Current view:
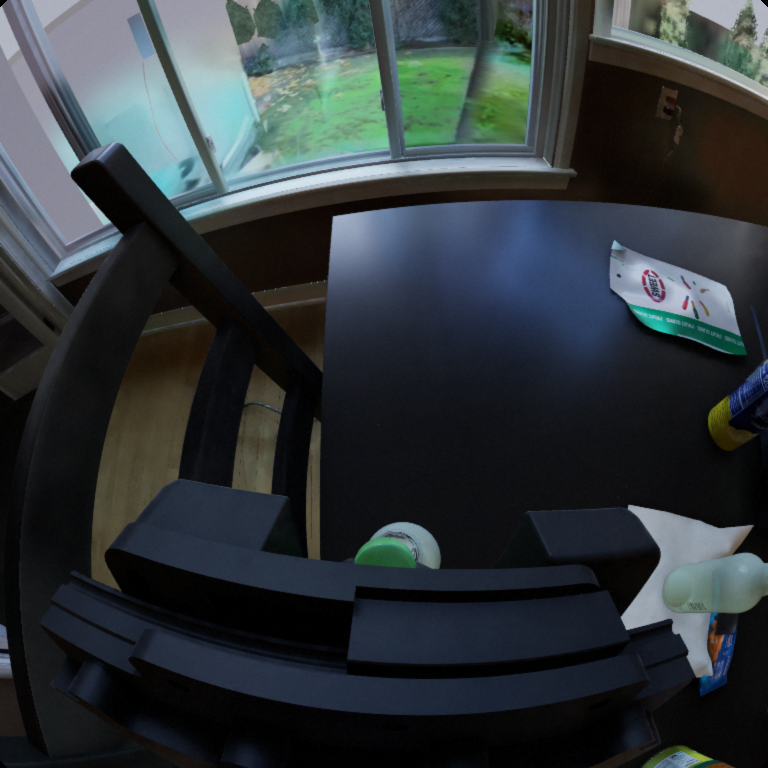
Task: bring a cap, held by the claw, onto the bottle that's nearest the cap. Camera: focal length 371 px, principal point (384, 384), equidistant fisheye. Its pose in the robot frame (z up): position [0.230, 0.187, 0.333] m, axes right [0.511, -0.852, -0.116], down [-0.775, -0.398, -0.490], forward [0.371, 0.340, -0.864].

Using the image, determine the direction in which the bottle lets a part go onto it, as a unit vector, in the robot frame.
[0.00, 0.00, -1.00]
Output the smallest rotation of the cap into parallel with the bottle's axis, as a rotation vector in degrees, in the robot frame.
[-13, 8, 0]
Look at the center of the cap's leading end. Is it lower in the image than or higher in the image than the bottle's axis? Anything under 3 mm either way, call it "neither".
lower
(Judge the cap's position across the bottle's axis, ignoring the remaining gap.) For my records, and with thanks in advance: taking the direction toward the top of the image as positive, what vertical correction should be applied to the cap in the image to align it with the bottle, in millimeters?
+6.4 mm
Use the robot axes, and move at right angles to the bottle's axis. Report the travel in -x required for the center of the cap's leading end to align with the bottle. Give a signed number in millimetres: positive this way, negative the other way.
-6.8
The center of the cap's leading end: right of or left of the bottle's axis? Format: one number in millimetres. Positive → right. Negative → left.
-2.6
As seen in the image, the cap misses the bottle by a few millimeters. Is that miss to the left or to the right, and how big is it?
To the left, 2.6 mm
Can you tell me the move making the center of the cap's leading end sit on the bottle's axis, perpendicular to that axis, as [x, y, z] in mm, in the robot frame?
[6.8, 1.0, 0.0]
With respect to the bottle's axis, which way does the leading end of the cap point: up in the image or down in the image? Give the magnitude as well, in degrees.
Can't tell exactly from this view: somewhere between 39 degrees up and 2 degrees up. A closer look or another angle would help.
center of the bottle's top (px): (392, 552)
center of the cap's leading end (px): (384, 565)
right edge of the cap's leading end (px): (414, 564)
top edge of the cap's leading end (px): (384, 537)
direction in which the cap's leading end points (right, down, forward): [-0.01, 0.29, 0.96]
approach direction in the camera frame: [0.12, 0.49, 0.86]
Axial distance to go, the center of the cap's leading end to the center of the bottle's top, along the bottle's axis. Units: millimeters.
Can't tell exactly when looking along the axis: probably 1 to 20 mm. A side view would settle it.
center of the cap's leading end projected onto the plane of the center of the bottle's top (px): (386, 566)
